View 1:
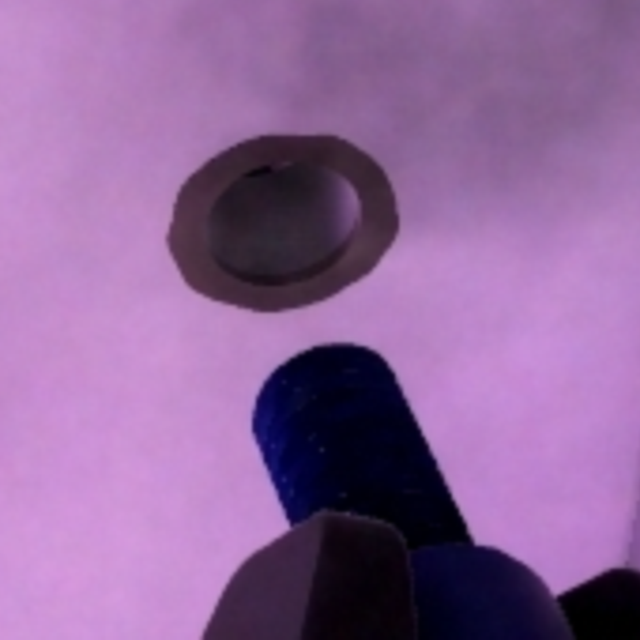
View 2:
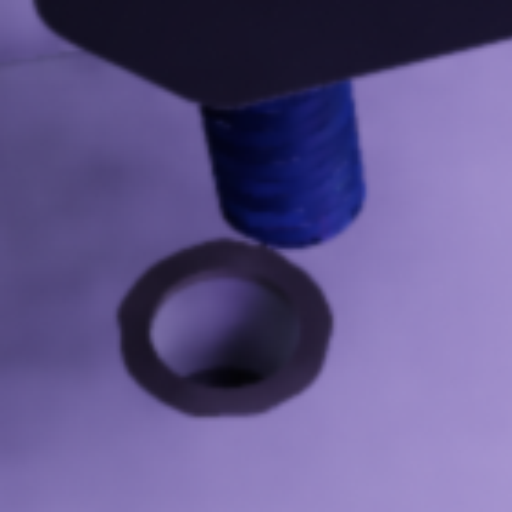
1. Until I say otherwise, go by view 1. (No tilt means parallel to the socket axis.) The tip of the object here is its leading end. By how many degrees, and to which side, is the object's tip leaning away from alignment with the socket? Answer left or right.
4 degrees, left
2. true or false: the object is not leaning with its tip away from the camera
false
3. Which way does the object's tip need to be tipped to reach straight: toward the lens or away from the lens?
Toward the lens, by 7°.
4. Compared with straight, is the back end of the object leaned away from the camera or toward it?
Toward the camera
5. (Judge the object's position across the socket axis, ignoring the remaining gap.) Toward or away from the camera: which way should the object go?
Toward the camera
